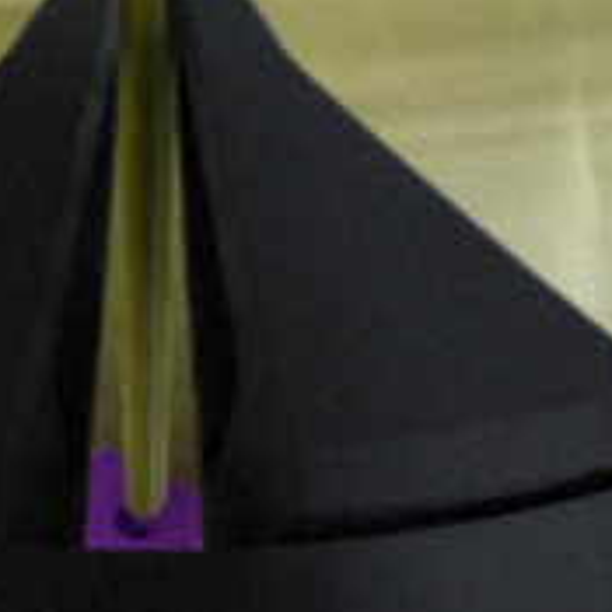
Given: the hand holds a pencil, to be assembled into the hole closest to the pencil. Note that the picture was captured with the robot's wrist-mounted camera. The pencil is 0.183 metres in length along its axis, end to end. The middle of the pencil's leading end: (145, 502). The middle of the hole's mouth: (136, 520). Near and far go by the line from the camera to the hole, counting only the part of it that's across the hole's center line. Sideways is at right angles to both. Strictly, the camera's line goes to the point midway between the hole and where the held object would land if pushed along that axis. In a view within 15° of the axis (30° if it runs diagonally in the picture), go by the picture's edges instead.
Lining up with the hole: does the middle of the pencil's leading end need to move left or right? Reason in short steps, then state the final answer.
Leading end at (145, 502), hole at (136, 520)
Gap along the axis ≈ 13.9 mm
Pushed straight in, it lands at (153, 517)
Its miss has a component of 16.5 px right
Scale that way ≈ 4.84 px/mm
Offset = 16.5 / 4.84 = 3.4 mm
So: Left
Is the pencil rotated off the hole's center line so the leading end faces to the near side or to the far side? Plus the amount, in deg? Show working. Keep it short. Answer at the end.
Leading end at (145, 502)
50 mm back along its center line: (146, 361)
If it were straight, that would be at (108, 426)
The difference has a component of 50.7 px to the far side
At about 5.52 px/mm, that's 50.7 / 5.52 = 9.2 mm
Its tail end leans asin(9.2 / 50) = 11° that way, so its leading end points to the near side
So: Near side, 11°
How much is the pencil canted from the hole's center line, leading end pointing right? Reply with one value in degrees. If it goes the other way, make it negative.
-12
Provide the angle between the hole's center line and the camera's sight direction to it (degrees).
15°
